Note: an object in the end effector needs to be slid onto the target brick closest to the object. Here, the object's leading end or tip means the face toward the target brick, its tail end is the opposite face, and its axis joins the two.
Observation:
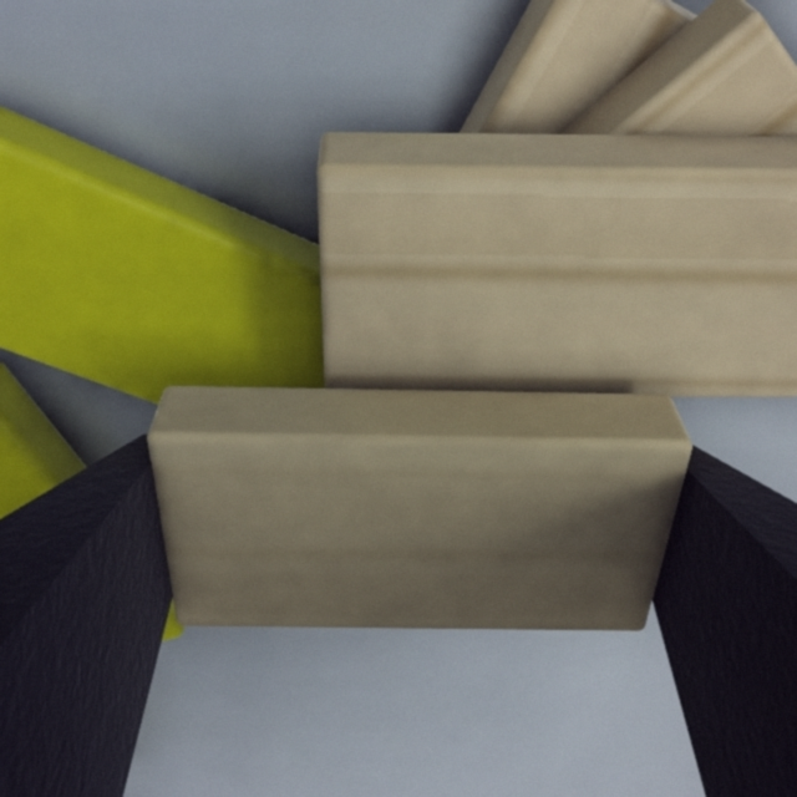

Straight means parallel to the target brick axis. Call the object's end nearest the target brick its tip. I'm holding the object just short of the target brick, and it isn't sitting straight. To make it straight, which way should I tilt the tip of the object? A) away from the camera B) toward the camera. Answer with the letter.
B

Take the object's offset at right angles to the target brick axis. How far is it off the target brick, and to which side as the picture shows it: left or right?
15.8 mm to the left

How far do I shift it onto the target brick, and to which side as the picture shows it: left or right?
15.8 mm to the right

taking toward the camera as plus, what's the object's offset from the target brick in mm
-13.8 mm
